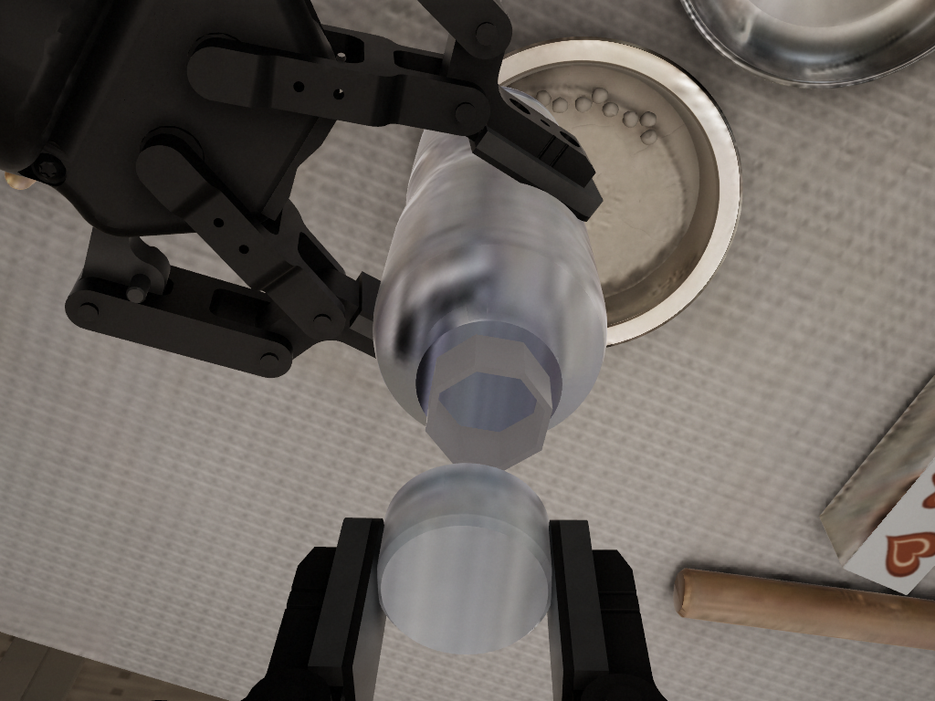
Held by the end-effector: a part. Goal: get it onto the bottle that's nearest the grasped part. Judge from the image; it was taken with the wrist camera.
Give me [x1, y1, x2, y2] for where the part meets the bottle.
[260, 210, 680, 630]
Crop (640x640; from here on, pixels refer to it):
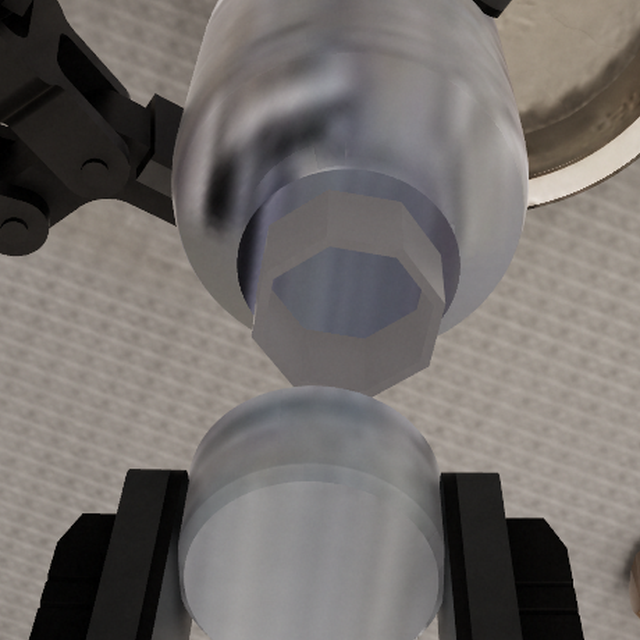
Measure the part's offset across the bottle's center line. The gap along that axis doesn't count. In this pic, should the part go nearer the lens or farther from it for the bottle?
Nearer
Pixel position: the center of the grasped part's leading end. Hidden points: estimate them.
(314, 491)
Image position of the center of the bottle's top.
(347, 320)
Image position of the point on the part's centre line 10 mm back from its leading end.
(312, 544)
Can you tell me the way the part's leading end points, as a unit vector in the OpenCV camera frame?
[0.03, -0.47, 0.88]
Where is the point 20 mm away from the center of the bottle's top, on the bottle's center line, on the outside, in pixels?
(344, 410)
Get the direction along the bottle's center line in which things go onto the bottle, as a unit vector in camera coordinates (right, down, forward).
[0.03, -0.48, 0.88]
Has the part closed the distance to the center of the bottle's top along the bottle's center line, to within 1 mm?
no
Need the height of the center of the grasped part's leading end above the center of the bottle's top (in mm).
20.8
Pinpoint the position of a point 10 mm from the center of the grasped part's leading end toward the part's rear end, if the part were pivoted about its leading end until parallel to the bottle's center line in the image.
(311, 545)
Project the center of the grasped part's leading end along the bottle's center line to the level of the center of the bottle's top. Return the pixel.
(319, 392)
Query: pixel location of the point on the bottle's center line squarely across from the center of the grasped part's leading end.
(344, 415)
